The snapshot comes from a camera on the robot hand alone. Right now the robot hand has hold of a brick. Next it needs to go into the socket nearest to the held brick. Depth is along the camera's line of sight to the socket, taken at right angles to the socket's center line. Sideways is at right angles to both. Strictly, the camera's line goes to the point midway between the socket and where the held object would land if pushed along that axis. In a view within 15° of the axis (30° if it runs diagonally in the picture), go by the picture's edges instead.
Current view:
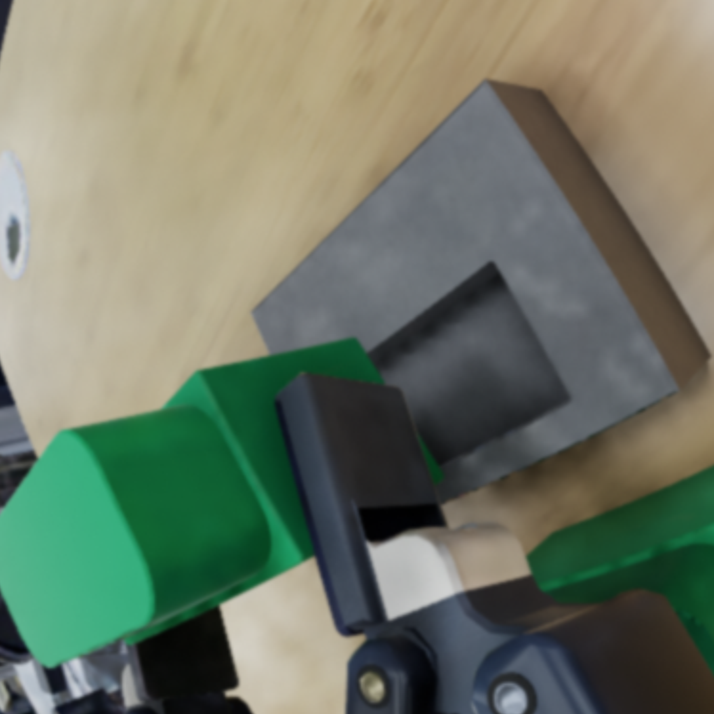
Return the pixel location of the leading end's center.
(300, 478)
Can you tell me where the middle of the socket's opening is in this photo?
(428, 395)
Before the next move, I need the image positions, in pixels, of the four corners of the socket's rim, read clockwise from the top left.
(319, 386), (492, 259), (573, 401), (374, 498)
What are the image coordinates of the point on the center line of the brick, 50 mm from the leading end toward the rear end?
(92, 556)
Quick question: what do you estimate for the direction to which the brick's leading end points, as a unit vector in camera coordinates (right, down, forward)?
[0.63, 0.01, 0.78]
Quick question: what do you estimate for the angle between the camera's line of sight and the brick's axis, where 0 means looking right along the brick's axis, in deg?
46°
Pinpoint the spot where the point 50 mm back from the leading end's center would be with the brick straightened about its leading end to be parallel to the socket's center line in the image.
(78, 559)
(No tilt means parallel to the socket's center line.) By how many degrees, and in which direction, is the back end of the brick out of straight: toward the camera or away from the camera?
8°, toward the camera
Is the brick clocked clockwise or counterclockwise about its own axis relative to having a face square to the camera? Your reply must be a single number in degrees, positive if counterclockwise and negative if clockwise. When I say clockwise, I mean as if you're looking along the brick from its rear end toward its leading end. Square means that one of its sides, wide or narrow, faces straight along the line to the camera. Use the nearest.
9
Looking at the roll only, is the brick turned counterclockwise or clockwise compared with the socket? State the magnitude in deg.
counterclockwise, 6°
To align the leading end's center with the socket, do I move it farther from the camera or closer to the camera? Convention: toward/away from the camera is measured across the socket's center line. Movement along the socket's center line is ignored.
closer
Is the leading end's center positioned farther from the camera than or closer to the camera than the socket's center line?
farther
